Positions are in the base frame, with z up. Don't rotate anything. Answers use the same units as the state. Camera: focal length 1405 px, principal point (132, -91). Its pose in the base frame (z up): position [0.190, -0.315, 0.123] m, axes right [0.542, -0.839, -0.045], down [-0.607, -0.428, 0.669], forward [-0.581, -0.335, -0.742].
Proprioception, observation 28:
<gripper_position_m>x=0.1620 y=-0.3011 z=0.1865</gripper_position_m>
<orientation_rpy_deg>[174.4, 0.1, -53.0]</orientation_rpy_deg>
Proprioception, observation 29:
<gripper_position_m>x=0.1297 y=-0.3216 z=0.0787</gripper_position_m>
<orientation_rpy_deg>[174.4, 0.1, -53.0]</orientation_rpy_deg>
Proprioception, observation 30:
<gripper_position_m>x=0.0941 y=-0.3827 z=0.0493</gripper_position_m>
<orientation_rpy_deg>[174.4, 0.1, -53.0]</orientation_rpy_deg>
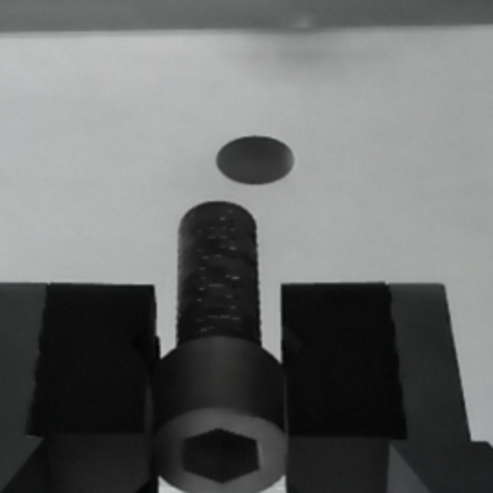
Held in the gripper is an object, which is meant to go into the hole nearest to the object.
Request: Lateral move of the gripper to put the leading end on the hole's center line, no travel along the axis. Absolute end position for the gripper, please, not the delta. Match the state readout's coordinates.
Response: x=0.0894 y=-0.3915 z=0.0493

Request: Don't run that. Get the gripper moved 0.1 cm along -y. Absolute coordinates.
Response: x=0.0941 y=-0.3837 z=0.0493

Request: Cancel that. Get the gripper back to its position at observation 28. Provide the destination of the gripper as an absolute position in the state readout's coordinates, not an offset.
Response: x=0.1620 y=-0.3011 z=0.1865
